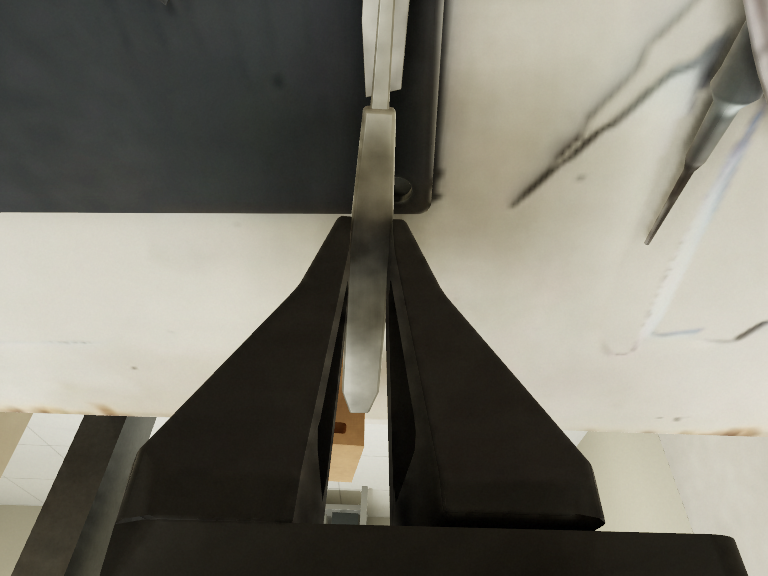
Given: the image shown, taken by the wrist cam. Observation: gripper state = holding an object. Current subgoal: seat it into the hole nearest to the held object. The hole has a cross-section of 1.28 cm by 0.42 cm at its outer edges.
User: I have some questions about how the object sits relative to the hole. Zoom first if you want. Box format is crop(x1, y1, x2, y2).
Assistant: crop(270, 310, 400, 440)
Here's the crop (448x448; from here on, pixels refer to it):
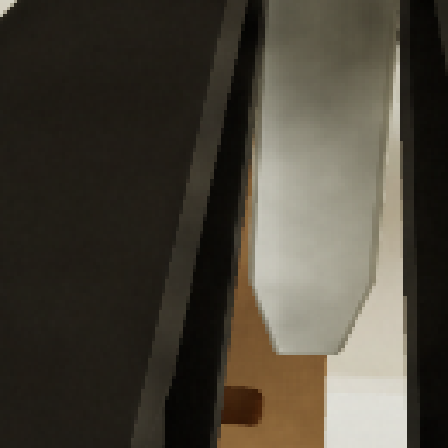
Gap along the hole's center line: 16.0 mm
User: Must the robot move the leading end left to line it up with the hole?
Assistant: Yes
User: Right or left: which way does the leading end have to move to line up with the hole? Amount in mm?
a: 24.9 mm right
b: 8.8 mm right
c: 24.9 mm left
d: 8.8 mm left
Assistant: d
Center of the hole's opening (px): [201, 403]
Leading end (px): [307, 345]
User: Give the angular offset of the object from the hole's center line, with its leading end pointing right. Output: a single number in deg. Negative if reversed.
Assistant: +8
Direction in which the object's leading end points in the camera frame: [-0.07, 0.79, 0.61]
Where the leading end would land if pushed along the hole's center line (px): [286, 416]
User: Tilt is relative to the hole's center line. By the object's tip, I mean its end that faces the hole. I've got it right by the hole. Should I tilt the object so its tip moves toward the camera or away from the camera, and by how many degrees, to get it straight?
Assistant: Tip away from the camera, 10°
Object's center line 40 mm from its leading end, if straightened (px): [377, 112]
